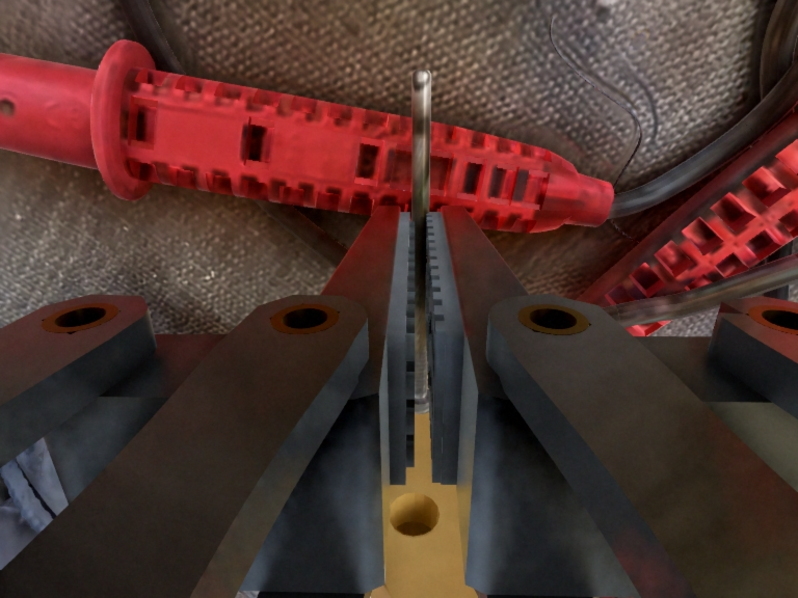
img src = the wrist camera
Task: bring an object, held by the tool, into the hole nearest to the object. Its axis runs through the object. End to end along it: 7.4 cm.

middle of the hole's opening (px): [414, 513]
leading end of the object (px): [419, 408]
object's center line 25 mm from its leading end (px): [419, 313]
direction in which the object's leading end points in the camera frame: [0.01, 0.93, 0.38]
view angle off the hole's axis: 37 degrees
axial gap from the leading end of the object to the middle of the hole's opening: 27 mm
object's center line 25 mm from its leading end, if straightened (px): [422, 320]
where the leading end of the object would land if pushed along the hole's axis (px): [416, 486]
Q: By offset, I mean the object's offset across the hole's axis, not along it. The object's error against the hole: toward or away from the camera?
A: Away
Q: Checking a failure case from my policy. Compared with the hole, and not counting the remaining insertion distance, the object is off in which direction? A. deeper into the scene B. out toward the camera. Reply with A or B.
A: A
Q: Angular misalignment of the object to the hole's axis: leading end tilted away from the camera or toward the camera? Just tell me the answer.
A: toward
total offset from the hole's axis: 8 mm
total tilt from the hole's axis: 7 degrees
